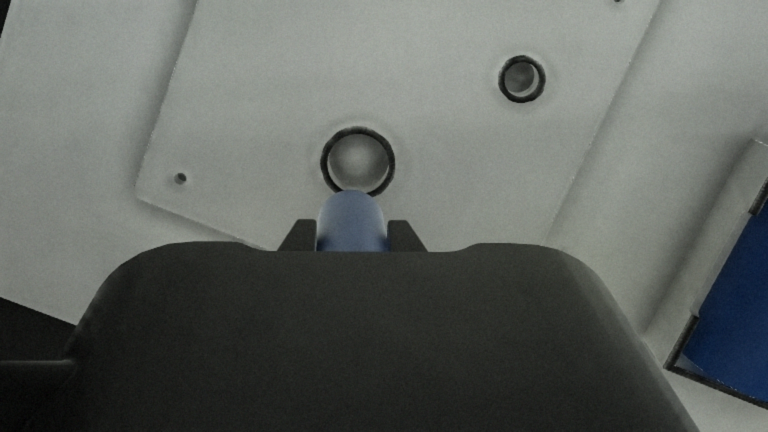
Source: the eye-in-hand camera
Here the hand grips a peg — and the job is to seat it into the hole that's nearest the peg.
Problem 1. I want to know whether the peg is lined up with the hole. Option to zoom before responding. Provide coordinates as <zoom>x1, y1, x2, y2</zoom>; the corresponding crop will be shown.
<zoom>240, 70, 450, 280</zoom>
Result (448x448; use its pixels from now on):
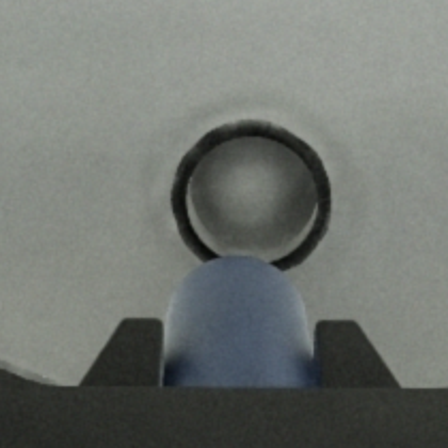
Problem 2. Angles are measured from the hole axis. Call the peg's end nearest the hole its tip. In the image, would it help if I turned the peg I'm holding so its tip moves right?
Yes
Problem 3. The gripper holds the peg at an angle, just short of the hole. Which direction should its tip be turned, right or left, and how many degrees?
Right, 3 degrees
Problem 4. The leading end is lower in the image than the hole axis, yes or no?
Yes
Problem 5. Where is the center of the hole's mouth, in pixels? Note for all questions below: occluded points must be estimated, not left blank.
x=251, y=201
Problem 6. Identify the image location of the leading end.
x=236, y=321
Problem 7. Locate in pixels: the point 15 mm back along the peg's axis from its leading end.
x=237, y=363
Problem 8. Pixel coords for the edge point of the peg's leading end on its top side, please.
x=235, y=254
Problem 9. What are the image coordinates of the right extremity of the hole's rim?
x=318, y=201
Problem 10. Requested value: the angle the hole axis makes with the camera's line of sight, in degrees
13
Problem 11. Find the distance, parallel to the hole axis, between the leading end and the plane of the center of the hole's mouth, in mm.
Hard to tell from nearly end-on: about 29 to 54 mm. A look from the side would help.
